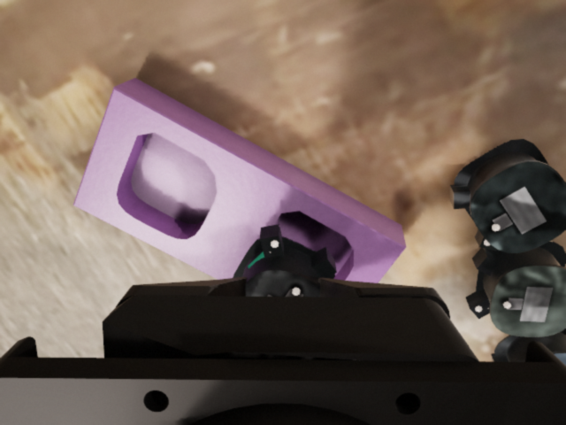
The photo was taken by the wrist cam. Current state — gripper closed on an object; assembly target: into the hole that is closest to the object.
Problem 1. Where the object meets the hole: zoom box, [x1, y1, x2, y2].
[190, 150, 410, 370]
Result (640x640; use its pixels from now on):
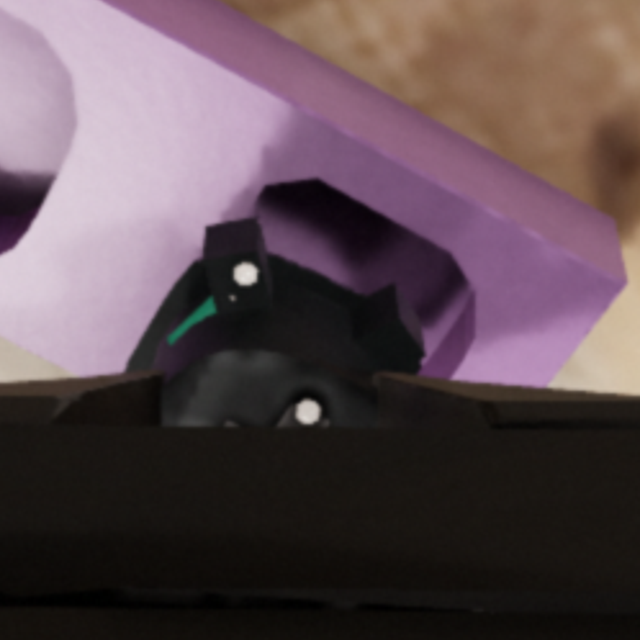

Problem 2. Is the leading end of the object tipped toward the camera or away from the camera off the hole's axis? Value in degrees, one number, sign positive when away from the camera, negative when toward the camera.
-2

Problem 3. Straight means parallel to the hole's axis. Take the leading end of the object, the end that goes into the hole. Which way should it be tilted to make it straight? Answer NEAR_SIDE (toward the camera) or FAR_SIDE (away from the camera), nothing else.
FAR_SIDE

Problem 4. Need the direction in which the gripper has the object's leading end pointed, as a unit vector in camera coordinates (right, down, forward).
[0.00, -0.48, 0.88]

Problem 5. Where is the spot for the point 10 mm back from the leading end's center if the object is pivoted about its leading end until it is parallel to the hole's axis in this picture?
(266, 402)

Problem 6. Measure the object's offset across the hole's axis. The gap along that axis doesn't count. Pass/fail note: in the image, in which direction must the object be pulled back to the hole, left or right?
Right

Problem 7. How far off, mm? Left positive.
6.7 mm

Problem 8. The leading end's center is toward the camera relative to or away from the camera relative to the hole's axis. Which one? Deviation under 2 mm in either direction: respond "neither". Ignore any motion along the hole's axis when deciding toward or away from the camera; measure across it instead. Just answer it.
neither

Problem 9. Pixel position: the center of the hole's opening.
(331, 327)

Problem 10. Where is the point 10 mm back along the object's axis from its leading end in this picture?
(275, 405)

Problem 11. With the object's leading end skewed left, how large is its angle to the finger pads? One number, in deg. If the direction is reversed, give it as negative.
0

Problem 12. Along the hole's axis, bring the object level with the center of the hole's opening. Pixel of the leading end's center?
(283, 326)

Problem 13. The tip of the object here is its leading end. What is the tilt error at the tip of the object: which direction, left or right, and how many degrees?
Left, 7°
